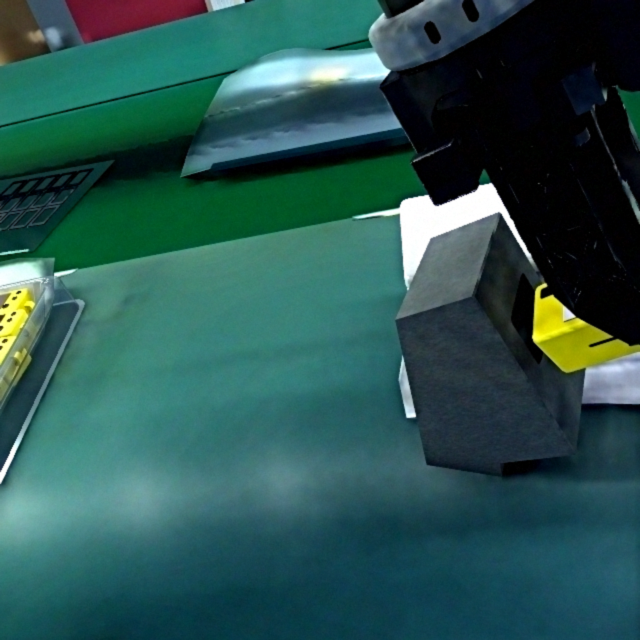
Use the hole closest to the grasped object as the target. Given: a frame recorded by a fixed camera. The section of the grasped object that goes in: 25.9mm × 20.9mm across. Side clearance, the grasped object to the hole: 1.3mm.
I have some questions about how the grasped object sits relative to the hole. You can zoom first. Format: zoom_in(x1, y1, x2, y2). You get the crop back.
zoom_in(430, 220, 640, 430)
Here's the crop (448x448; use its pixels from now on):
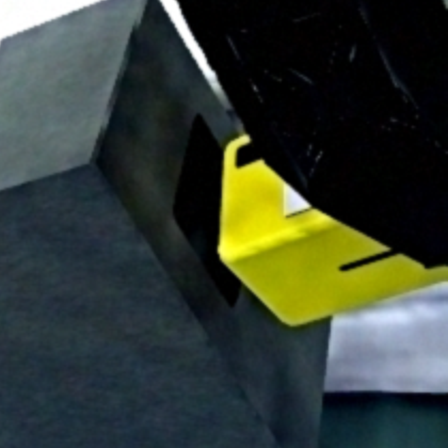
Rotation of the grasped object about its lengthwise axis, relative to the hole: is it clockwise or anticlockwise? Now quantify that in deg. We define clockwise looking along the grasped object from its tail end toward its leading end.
anticlockwise, 9°
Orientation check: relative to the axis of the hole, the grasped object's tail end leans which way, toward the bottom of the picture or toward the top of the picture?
up
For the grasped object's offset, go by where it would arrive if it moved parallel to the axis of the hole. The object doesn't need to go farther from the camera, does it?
Yes, it does.
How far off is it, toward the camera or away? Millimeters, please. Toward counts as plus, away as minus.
+9 mm
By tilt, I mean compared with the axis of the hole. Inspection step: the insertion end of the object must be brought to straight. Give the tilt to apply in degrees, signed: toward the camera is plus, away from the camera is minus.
4°
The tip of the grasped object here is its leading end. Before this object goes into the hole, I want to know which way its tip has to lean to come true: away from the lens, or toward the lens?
Toward the lens
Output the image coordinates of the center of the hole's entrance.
[215, 209]
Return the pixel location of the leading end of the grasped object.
[252, 235]
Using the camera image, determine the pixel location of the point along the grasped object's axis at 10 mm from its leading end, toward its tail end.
[310, 215]
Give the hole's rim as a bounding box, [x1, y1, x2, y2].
[170, 107, 255, 315]
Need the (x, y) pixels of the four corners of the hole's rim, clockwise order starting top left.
[196, 107], [255, 205], [235, 315], [170, 213]
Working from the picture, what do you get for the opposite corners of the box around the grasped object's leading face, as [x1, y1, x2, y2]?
[213, 142, 287, 332]
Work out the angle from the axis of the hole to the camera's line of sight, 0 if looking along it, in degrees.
68°
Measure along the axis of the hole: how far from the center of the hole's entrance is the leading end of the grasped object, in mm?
8 mm
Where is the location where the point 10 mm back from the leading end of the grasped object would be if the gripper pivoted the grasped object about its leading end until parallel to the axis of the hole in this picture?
[313, 220]
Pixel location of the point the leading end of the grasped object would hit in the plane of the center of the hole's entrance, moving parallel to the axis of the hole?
[203, 247]
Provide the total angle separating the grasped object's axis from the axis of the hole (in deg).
7°
